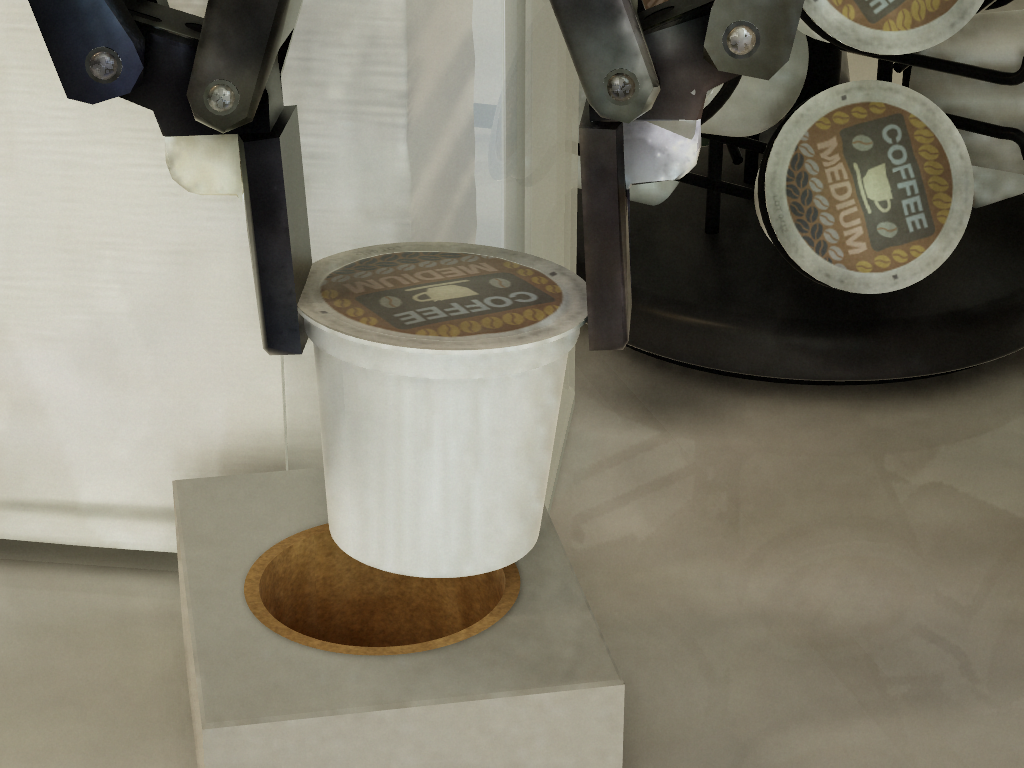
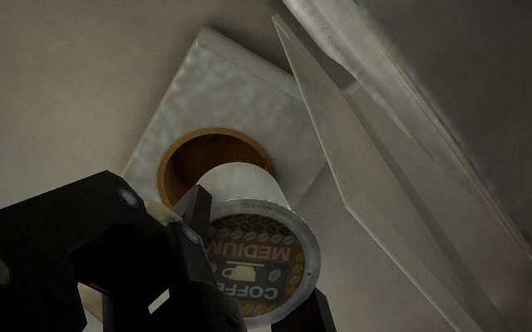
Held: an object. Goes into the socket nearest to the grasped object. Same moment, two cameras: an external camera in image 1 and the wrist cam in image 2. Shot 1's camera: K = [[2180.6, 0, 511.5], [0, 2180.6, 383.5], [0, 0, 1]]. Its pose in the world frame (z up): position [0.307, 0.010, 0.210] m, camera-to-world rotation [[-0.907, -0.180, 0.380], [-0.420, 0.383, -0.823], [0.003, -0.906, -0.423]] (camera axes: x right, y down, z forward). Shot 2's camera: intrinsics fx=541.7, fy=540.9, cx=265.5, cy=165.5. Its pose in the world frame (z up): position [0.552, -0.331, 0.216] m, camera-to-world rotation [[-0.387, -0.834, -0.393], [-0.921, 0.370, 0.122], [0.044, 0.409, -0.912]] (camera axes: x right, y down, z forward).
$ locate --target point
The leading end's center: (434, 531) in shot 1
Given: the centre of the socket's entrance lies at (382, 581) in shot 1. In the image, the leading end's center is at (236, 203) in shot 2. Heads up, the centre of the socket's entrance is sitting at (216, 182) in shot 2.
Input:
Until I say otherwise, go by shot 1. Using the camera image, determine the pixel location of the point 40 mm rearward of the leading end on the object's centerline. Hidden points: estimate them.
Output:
(441, 318)
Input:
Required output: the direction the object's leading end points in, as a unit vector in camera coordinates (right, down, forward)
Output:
[-0.05, 0.92, 0.39]
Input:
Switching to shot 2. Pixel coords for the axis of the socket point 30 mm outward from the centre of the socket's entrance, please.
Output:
(213, 219)
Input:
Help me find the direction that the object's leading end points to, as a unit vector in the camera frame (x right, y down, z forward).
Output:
[-0.10, -0.41, 0.91]
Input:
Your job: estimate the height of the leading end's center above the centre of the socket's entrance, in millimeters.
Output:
9.1 mm
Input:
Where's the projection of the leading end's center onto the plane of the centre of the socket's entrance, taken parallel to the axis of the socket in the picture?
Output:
(236, 192)
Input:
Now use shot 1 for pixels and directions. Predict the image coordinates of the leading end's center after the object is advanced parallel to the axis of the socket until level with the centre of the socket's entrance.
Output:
(434, 576)
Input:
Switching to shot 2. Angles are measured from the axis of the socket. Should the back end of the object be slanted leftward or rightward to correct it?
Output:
It should be slanted leftward.
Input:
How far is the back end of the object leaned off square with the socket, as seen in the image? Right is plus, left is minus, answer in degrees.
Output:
3.3°
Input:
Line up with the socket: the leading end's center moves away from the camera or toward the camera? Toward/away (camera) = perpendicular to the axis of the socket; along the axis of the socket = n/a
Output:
Toward
